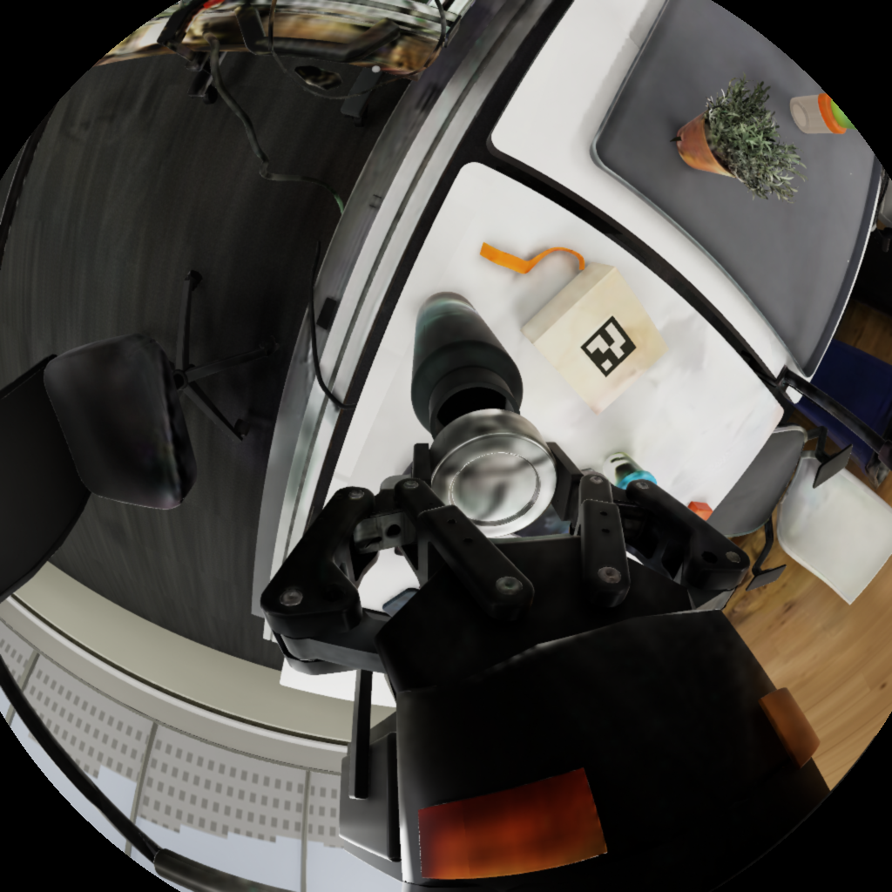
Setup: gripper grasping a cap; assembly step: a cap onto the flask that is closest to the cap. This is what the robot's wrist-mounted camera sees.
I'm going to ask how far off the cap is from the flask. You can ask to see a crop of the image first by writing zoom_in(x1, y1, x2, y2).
zoom_in(400, 360, 600, 560)
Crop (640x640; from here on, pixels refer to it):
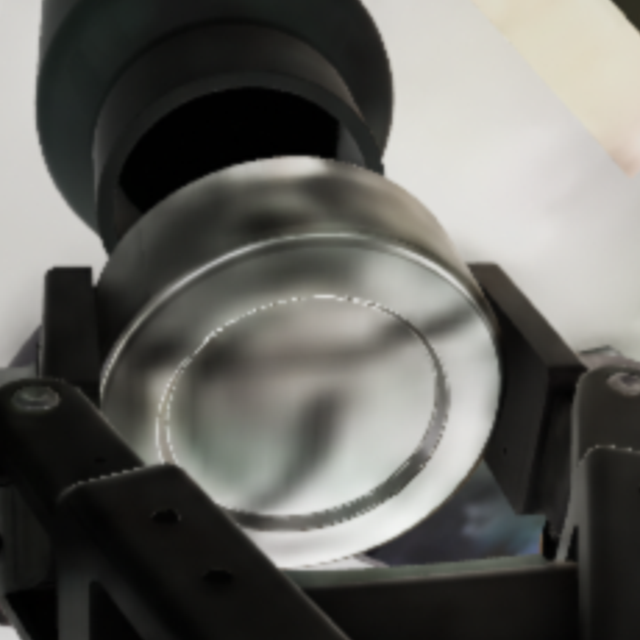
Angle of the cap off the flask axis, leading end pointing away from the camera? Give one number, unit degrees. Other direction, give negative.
+1
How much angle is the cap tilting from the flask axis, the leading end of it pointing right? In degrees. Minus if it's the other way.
-1
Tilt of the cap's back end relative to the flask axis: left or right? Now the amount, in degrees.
1 degree right
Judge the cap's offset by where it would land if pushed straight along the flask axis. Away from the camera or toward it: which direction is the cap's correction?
Toward the camera.
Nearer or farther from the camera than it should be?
farther
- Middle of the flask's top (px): [243, 207]
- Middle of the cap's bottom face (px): [279, 331]
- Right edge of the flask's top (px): [386, 168]
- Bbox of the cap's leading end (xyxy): [85, 154, 464, 478]
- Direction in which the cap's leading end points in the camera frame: [-0.07, -0.51, 0.86]
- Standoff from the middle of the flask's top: 28.7 mm
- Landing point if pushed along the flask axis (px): [252, 232]
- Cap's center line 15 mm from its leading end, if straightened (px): [295, 394]
